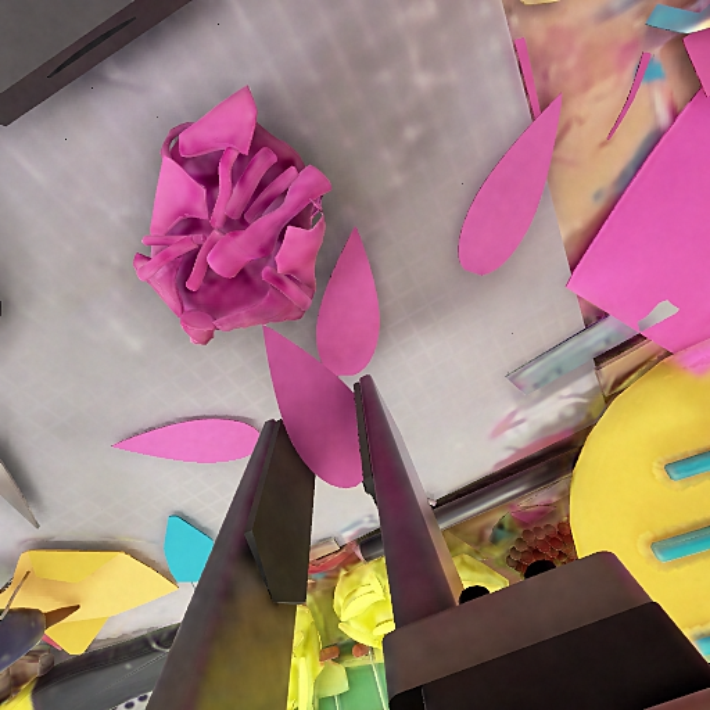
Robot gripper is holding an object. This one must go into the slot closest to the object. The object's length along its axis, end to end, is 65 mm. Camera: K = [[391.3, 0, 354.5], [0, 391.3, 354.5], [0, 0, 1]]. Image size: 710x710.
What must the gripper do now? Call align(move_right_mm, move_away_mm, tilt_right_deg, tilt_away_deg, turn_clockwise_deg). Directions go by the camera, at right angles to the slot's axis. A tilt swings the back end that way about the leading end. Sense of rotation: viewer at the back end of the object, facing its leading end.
align(-0.3, -0.3, -1, -5, 0)
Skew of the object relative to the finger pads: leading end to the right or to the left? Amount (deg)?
left, 2°
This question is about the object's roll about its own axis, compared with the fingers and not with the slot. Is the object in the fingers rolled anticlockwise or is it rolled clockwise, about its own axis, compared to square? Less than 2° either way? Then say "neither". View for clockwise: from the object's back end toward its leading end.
clockwise
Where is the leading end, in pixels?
(262,324)
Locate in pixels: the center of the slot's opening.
(89,46)
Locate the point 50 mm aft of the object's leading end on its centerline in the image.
(343,448)
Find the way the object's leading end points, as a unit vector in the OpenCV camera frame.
[-0.47, -0.81, -0.35]
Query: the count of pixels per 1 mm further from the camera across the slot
3.0
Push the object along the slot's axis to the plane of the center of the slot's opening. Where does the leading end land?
(91,47)
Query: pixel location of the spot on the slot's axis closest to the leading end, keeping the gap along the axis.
(261,324)
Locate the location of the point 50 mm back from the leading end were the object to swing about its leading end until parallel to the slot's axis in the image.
(344,456)
